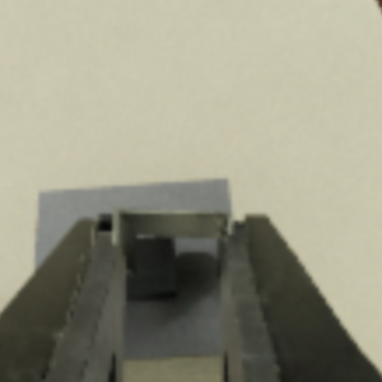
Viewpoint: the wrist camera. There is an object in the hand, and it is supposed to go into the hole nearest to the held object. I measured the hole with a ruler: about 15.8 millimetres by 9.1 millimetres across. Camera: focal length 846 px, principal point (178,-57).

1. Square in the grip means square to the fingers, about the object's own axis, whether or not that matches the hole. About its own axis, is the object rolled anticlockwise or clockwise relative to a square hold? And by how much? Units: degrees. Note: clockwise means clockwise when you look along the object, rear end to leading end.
clockwise, 1°

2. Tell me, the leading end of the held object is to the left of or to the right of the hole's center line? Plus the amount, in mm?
right, 8.3 mm

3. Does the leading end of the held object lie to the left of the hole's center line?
no

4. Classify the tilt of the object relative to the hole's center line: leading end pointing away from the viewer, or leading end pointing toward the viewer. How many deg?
away, 21°

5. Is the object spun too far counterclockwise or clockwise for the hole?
Clockwise

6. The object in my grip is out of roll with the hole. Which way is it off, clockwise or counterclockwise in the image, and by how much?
Clockwise, by 6°.
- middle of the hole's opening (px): (119,270)
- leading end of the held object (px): (177,254)
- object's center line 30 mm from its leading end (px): (172,240)
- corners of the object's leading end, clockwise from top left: (134,232), (221,235), (221,277), (132,274)
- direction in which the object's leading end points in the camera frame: [0.01, 0.39, 0.92]
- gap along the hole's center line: 3.2 mm
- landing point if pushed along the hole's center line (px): (178,264)
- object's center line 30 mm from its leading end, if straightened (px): (166,141)
